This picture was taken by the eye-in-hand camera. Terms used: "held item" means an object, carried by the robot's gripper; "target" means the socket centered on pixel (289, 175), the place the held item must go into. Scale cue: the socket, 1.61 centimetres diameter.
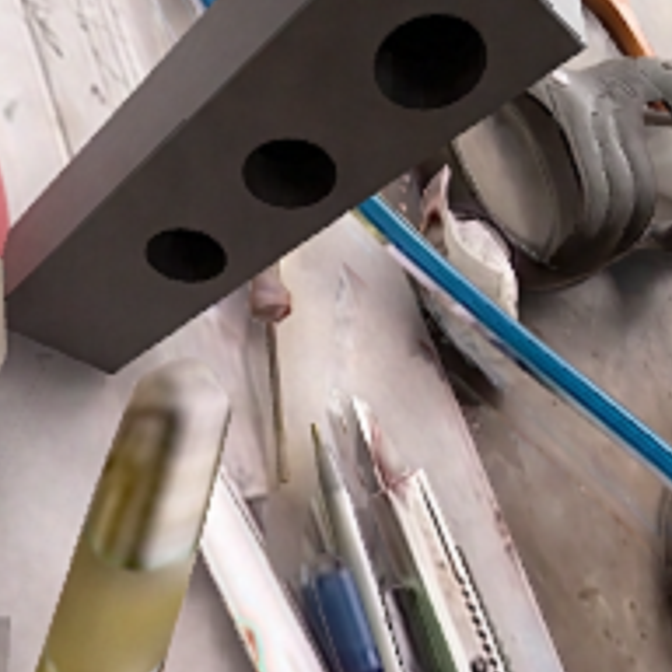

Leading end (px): (192, 368)
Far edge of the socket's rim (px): (284, 208)
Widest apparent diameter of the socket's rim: 94 px
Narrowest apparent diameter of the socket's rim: 70 px
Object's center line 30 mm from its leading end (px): (130, 572)
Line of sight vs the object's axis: 60.6°
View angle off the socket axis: 45.2°
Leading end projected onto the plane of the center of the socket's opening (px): (220, 139)
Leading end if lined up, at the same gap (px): (274, 398)
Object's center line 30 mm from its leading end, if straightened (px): (167, 577)
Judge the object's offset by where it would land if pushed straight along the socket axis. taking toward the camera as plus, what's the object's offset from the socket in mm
+6.4 mm
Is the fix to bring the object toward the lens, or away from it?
Away from the lens, 6.4 mm.
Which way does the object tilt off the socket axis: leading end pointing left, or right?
Right
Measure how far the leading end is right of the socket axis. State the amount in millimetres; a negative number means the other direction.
-12.0
